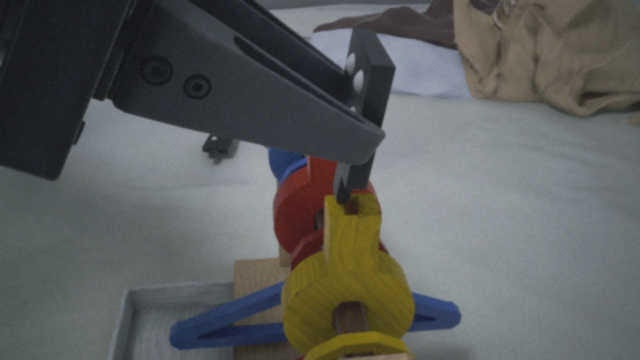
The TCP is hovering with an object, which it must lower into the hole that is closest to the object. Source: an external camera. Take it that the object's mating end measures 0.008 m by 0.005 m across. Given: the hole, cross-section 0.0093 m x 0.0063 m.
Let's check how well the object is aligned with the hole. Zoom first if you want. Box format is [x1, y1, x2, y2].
[310, 130, 410, 230]
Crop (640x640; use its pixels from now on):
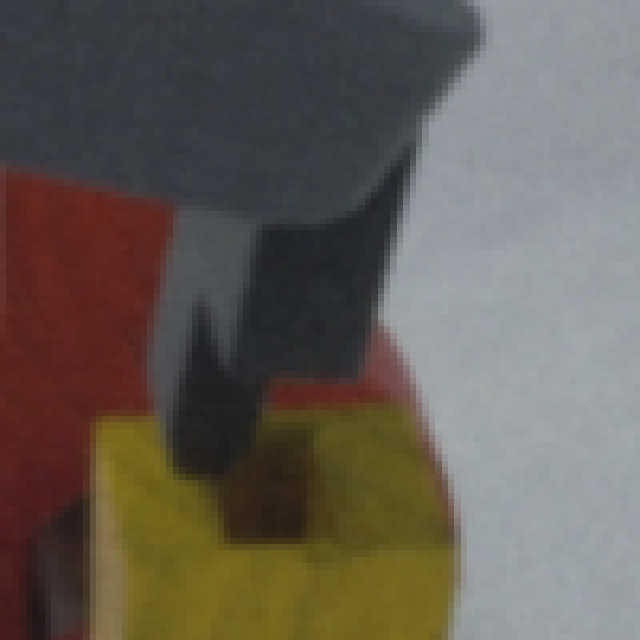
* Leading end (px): [191, 448]
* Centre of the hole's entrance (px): [272, 482]
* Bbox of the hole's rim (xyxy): [195, 425, 352, 541]
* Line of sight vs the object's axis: 55°
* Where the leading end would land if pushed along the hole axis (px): [190, 466]
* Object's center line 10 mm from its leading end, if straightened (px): [197, 296]
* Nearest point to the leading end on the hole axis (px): [273, 464]

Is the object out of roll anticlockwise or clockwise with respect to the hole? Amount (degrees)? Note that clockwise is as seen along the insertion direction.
1° anticlockwise

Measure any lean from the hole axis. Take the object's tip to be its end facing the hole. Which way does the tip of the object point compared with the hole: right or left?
Left

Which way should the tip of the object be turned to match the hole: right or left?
Right
